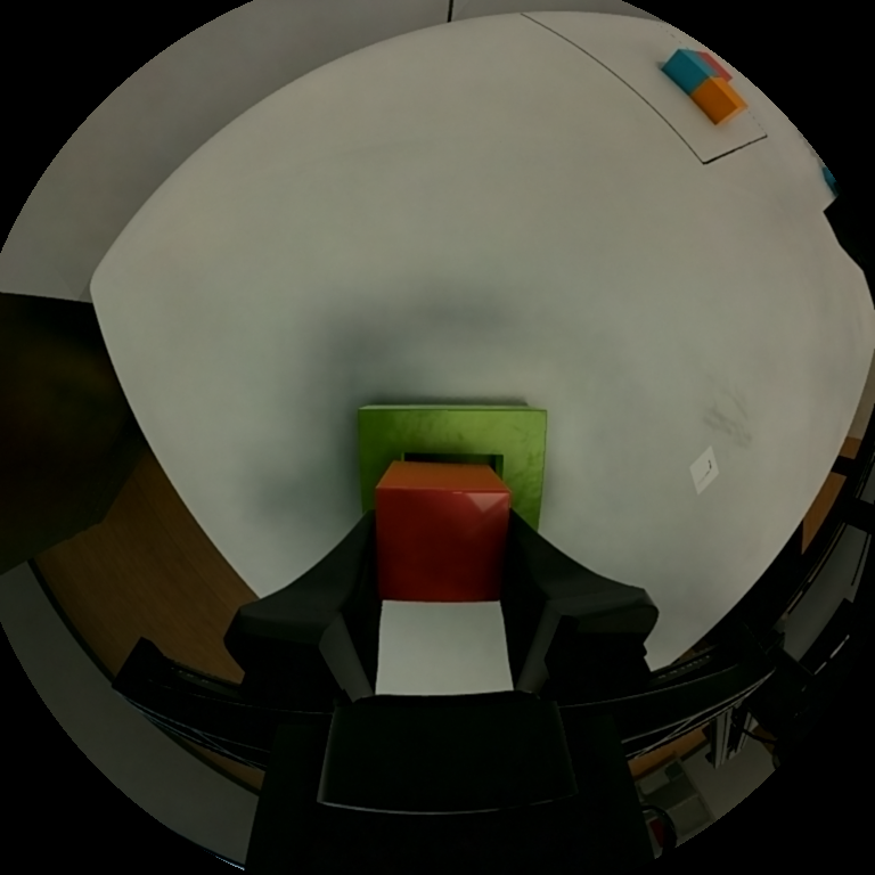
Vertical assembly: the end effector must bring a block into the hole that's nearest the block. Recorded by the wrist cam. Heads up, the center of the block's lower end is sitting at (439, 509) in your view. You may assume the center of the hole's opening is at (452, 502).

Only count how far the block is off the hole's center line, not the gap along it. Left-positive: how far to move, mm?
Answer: -5.8 mm
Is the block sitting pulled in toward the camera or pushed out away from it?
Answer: Pulled in toward the camera, 0.9 mm.
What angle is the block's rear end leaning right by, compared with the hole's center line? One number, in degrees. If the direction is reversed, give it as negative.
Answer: 0
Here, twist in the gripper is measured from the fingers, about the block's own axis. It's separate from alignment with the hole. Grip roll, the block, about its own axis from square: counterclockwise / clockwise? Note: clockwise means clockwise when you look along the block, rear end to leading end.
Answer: Clockwise
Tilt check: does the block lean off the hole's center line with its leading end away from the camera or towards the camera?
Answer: Away
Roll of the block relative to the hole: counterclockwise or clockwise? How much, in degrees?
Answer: 2° clockwise
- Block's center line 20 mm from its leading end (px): (440, 526)
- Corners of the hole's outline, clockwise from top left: (400, 452), (503, 452), (498, 545), (403, 546)
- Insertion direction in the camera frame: [-0.02, -0.16, 0.99]
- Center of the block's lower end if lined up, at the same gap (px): (453, 509)
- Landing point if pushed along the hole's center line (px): (439, 501)
